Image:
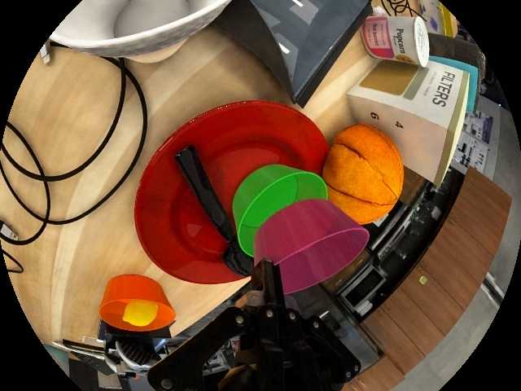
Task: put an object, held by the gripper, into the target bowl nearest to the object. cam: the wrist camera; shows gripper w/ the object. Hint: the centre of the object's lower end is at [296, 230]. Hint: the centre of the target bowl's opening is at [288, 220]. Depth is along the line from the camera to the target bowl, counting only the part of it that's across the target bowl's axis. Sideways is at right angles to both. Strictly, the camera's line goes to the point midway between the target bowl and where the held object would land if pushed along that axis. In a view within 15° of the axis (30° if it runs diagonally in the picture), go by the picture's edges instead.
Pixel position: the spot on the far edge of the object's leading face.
[309, 244]
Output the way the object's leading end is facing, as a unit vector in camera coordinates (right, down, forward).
[-0.27, -0.65, 0.71]
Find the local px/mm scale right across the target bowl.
0.9
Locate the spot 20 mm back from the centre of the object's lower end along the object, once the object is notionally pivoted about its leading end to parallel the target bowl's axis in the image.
[308, 242]
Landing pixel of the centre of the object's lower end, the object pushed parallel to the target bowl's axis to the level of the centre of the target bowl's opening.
[288, 221]
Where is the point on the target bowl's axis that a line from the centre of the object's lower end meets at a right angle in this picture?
[296, 229]
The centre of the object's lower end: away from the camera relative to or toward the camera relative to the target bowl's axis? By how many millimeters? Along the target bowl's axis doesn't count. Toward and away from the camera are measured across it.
2 mm away
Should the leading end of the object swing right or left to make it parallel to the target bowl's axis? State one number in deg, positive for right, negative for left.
-14
